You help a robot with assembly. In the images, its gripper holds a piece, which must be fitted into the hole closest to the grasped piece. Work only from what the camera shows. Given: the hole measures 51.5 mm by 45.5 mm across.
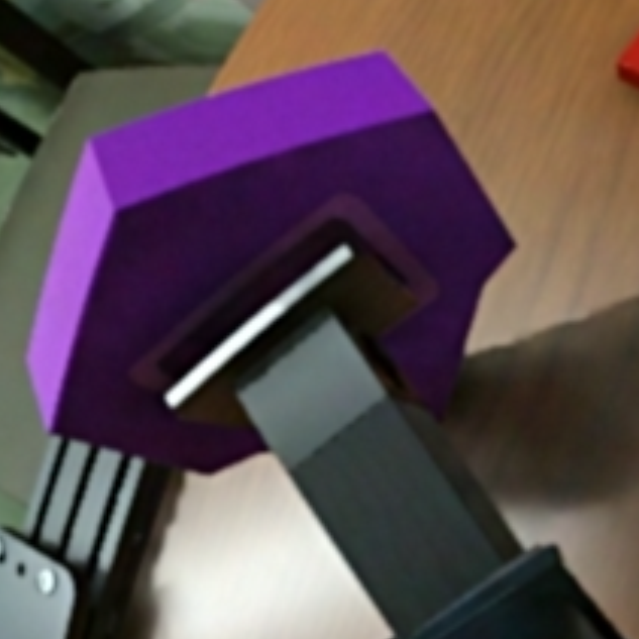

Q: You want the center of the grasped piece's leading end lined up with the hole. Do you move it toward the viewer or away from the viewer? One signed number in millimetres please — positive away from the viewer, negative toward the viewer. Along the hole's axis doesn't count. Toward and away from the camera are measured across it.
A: 3.8
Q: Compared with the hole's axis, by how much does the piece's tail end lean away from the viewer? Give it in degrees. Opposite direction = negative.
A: 10.4
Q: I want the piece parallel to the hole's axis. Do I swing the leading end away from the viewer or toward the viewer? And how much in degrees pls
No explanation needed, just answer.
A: Away, 10.4°
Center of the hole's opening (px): [294, 327]
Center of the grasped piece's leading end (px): [292, 335]
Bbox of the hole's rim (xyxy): [149, 211, 422, 416]
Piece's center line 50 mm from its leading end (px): [418, 522]
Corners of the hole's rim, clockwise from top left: [149, 368], [338, 211], [422, 296], [264, 416]
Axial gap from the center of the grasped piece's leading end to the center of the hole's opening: 4.3 mm
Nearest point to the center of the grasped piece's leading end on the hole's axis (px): [302, 341]
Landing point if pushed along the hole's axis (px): [285, 321]
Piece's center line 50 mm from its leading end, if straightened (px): [396, 525]
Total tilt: 11.5°
